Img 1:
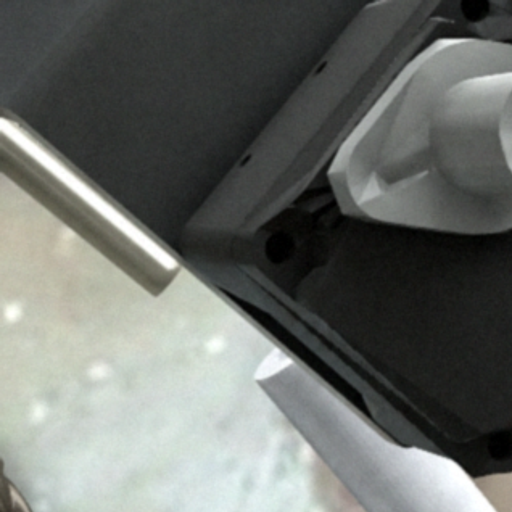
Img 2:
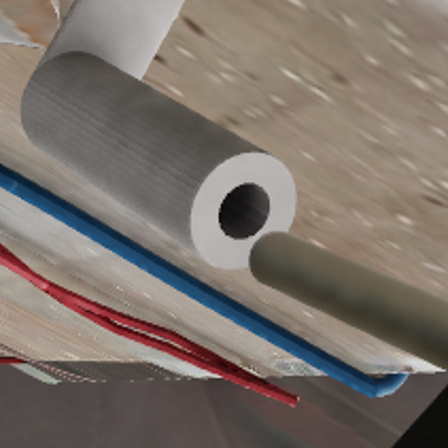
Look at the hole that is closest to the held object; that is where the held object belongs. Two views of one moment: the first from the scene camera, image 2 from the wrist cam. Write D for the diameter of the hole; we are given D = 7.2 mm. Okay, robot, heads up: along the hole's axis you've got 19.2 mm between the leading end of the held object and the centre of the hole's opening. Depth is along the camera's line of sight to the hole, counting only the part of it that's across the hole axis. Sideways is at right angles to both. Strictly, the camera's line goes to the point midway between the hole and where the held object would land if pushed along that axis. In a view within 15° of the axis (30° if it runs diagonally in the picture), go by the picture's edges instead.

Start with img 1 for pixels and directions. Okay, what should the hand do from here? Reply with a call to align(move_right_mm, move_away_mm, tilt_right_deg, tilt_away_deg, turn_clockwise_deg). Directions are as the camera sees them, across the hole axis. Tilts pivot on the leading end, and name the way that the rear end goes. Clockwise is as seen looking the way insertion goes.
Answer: align(7.6, 4.9, 11, -2, 0)
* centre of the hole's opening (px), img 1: x=294, y=345
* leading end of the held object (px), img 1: x=169, y=280
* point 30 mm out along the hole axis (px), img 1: x=157, y=180
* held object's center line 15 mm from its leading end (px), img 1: x=81, y=208
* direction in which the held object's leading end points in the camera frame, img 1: [0.72, 0.60, 0.34]
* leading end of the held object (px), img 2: x=274, y=258
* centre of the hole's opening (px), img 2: x=244, y=211
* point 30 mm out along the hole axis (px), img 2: x=394, y=303
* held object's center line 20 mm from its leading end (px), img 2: x=369, y=300
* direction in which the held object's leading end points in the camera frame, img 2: [-0.59, -0.26, 0.77]
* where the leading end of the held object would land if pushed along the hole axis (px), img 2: x=182, y=200
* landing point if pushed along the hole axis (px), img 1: x=258, y=385

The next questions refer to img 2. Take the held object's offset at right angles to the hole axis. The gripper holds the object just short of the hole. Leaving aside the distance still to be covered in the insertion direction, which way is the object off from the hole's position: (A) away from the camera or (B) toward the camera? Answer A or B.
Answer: B

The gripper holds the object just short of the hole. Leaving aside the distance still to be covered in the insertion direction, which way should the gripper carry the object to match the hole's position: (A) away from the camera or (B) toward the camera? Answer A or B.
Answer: A
